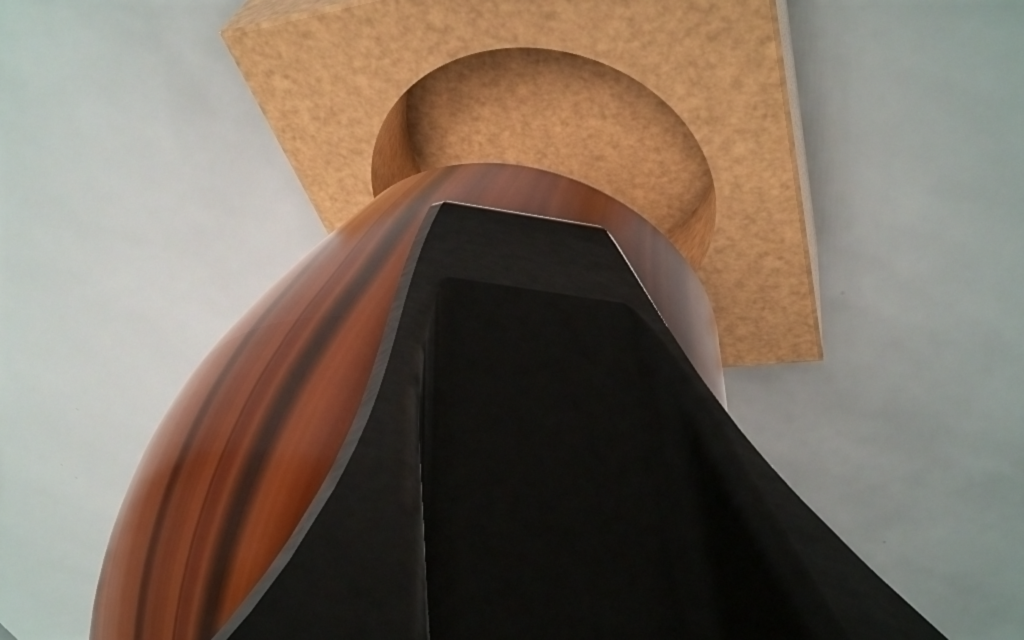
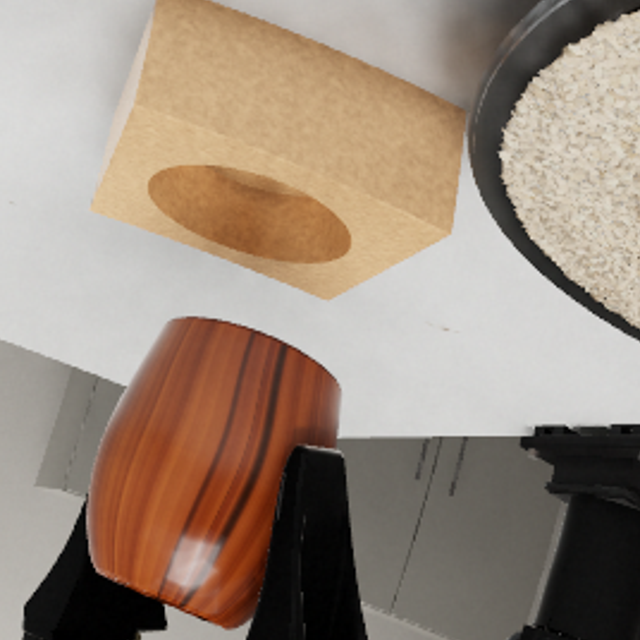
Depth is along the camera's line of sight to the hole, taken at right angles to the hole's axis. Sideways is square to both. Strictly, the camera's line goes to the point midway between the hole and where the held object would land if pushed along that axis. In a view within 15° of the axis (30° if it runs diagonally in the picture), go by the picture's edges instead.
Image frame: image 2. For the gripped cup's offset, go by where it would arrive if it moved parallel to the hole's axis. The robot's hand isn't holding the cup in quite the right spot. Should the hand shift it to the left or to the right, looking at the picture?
It should shift it to the left.
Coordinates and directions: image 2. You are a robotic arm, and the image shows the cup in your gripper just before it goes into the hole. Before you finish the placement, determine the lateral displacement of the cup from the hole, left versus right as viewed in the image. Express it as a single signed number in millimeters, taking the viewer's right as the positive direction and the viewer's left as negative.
+12.9 mm
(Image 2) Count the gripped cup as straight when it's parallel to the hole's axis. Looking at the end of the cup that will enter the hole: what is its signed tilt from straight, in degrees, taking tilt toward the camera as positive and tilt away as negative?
-3.6°
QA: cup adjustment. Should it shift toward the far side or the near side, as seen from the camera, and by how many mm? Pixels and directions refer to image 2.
Far side, 9.3 mm
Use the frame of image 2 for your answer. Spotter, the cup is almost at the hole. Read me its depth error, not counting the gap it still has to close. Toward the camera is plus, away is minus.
+9.3 mm
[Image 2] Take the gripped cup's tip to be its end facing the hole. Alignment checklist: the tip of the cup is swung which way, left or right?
right
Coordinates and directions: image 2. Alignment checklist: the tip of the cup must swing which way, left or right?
left
